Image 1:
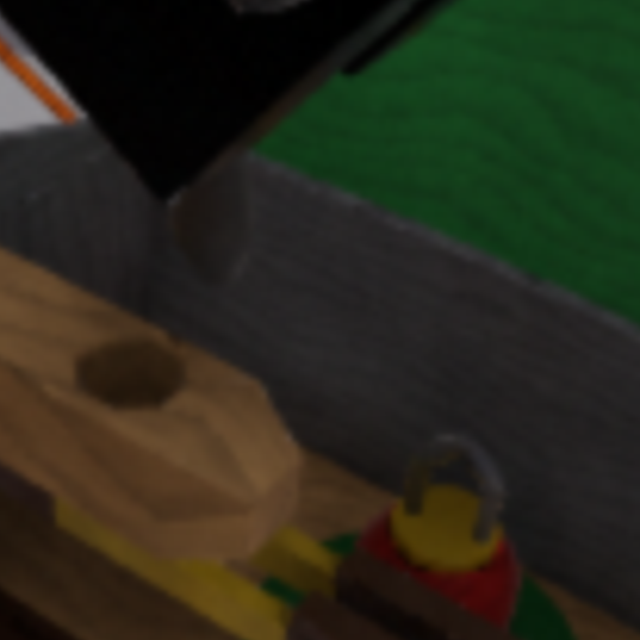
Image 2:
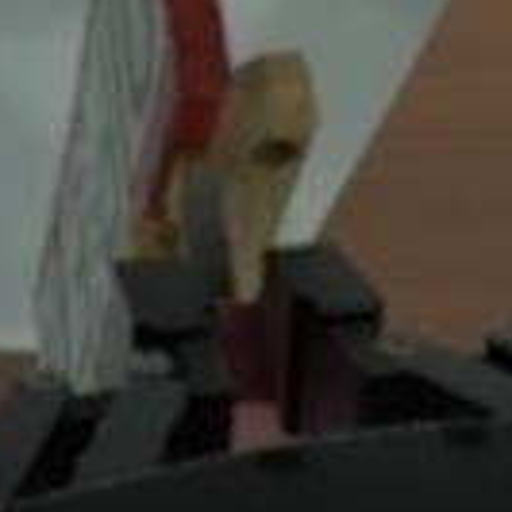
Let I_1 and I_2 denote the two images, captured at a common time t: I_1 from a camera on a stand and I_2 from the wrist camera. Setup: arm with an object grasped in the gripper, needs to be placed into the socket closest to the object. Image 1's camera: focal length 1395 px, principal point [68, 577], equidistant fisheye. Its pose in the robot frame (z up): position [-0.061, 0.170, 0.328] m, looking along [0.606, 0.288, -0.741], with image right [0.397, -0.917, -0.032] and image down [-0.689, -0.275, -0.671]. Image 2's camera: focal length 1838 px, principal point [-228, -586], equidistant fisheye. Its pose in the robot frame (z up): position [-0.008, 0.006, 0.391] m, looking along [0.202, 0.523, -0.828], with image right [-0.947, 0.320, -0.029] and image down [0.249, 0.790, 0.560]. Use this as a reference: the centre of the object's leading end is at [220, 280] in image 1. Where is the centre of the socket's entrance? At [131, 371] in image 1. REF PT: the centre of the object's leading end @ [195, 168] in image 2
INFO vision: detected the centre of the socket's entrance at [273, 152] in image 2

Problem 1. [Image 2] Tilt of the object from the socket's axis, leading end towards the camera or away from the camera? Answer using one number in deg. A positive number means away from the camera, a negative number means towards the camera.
-9
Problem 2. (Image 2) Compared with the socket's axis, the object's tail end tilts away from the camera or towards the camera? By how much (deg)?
Away, 9°
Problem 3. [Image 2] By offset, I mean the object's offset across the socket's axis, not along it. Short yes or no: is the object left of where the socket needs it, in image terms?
Yes
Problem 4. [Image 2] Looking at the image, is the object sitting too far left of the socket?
Yes
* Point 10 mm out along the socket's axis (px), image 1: [130, 231]
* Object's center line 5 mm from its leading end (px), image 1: [211, 212]
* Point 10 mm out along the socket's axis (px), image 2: [286, 224]
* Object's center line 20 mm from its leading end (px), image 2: [218, 327]
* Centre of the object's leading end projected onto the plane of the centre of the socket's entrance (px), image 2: [194, 158]
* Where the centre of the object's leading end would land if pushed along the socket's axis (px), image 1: [219, 297]
